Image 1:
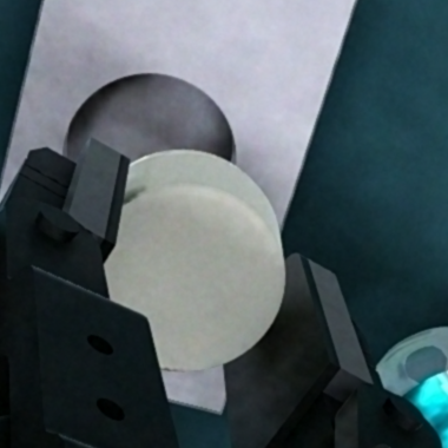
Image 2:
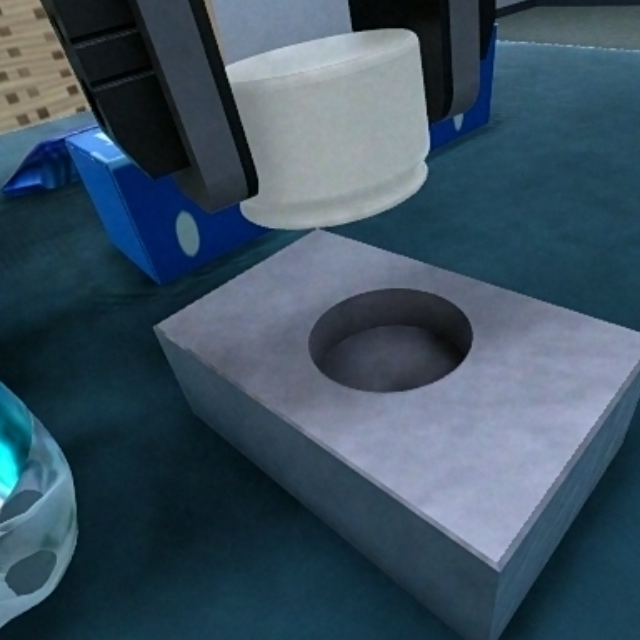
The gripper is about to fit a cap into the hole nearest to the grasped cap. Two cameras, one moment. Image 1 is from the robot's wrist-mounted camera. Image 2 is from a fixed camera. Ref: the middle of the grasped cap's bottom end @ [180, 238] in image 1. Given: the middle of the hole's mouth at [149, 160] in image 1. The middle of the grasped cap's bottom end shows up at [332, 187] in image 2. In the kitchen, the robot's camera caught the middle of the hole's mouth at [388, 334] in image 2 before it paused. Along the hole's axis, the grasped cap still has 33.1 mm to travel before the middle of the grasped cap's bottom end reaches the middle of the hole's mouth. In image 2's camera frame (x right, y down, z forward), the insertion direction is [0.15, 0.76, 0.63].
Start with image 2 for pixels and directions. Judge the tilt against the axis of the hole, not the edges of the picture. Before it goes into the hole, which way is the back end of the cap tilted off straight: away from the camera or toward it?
The back end is tilted 2° away from the camera.

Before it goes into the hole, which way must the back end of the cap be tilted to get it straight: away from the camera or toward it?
The back end must be tilted 2° toward the camera.

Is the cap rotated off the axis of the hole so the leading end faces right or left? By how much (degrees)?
right, 2 degrees

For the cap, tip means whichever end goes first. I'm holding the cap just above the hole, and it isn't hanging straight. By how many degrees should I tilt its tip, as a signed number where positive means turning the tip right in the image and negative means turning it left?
-2°

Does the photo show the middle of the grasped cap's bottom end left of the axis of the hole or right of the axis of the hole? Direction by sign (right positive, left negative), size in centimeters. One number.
-0.69

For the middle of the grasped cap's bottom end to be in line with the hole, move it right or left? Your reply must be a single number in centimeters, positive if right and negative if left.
0.69

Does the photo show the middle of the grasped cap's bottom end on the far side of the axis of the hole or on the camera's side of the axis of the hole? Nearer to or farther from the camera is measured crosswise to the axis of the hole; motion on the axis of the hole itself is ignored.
camera's side
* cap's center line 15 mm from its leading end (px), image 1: [182, 273]
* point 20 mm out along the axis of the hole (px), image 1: [148, 187]
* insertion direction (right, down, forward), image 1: [0.02, -0.33, 0.95]
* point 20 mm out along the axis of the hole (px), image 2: [380, 247]
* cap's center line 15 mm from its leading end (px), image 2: [312, 84]
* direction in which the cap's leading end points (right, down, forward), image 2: [0.19, 0.77, 0.60]
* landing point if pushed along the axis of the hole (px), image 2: [355, 344]
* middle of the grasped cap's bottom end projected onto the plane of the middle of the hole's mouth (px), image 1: [177, 185]

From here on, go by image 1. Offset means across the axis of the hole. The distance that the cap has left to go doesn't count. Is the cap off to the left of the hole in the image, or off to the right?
It's off to the right.

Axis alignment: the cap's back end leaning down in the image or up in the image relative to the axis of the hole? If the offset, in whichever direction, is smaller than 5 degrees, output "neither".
neither

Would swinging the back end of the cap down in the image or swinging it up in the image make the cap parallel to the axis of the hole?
up
